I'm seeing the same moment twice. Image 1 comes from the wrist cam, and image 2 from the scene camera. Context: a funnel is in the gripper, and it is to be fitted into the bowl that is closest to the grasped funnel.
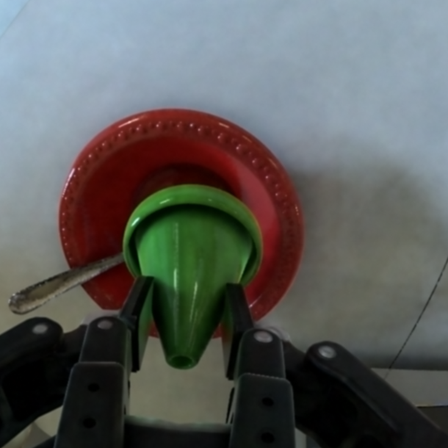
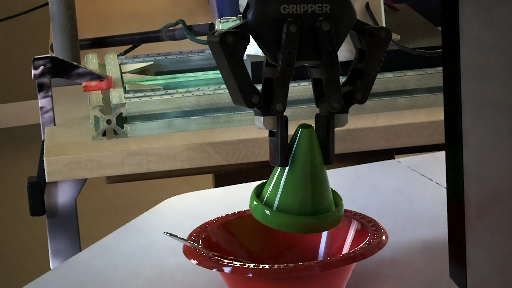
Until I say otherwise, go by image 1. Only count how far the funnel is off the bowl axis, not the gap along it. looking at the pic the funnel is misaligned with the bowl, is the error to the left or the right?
to the right
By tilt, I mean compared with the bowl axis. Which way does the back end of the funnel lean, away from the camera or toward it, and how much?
Away from the camera, 10 degrees.
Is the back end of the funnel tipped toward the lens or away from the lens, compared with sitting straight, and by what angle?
Away from the lens, 10°
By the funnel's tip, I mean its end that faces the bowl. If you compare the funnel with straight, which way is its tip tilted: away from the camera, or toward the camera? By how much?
Toward the camera, 10 degrees
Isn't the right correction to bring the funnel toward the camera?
No
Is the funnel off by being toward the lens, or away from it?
Toward the lens, 13.0 mm.
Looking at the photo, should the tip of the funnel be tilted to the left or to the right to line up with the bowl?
To the right.
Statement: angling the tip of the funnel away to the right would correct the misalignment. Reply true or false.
true
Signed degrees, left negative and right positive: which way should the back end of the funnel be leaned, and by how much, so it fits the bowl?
-9°
